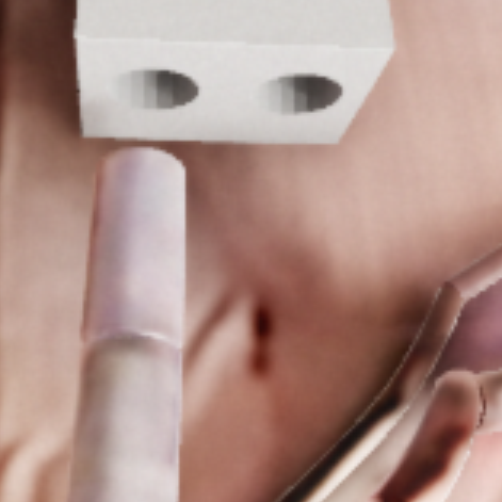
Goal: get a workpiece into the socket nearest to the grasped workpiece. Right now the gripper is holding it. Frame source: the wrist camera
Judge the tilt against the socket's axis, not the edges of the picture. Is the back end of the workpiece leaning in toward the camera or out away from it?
toward
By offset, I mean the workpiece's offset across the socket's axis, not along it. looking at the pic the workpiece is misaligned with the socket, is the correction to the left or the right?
to the right
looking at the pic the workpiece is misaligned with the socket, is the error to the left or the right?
to the left
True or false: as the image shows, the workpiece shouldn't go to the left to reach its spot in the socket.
True
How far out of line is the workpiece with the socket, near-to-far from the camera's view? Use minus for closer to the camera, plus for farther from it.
+4.5 mm
